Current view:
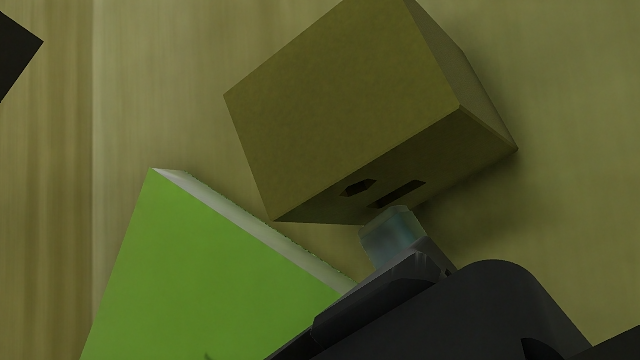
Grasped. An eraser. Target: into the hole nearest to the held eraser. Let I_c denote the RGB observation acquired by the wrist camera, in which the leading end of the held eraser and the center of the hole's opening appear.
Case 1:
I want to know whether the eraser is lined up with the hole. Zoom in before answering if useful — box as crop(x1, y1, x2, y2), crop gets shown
crop(260, 120, 440, 300)
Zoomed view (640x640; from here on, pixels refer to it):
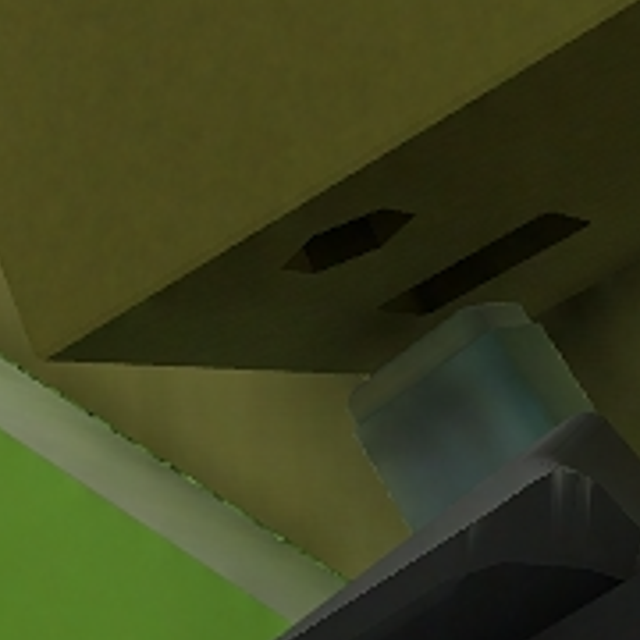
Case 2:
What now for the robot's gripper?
Swing the eraser's tail end 7° to the left, pivoting on its leading end. Turn it 6° clockwise, as seen from its tail end. Move the eraser 7.0 mm to the right and 4.2 mm toward the viewer. Then slide it straight in.
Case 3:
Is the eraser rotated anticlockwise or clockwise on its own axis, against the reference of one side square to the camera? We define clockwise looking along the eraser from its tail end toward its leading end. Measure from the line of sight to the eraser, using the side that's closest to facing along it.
anticlockwise
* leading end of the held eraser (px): [427, 347]
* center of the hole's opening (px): [483, 266]
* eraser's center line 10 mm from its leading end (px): [490, 450]
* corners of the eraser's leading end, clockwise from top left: [336, 399], [469, 300], [518, 295], [389, 390]
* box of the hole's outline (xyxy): [372, 210, 593, 315]
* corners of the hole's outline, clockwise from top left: [372, 309], [547, 210], [593, 222], [426, 315]
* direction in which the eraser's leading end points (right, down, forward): [-0.48, -0.82, 0.32]
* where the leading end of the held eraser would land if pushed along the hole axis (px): [411, 311]
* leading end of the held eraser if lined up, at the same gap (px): [500, 302]
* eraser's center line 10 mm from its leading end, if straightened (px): [477, 456]
